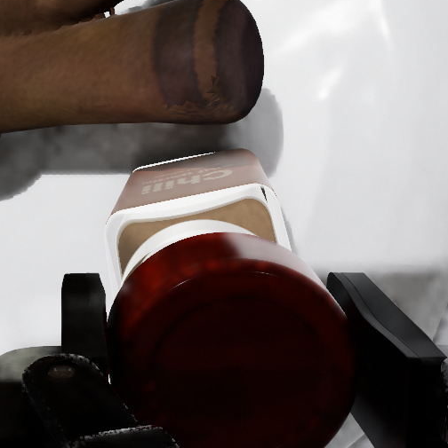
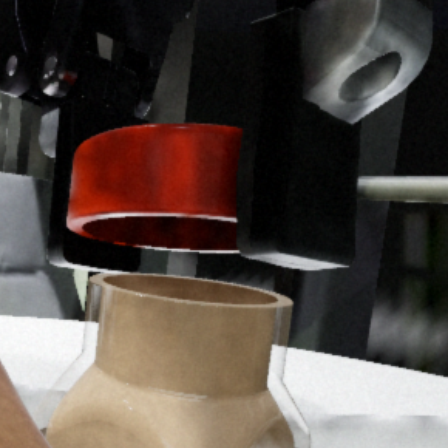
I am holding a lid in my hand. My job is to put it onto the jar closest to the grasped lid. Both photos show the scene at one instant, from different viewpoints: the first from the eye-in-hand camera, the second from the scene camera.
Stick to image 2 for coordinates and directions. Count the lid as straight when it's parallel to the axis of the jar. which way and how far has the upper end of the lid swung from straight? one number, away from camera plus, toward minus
+12°
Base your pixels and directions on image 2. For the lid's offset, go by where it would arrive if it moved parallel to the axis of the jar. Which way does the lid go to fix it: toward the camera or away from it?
Toward the camera, 1 mm.
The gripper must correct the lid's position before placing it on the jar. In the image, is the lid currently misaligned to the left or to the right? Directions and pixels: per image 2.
To the left
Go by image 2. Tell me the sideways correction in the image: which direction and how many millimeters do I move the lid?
Right, 2 mm
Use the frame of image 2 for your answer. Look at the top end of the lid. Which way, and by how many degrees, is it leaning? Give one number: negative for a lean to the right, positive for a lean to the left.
+2°
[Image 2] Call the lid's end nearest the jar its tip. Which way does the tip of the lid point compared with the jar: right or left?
Right
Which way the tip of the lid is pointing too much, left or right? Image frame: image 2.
It points too much to the right.
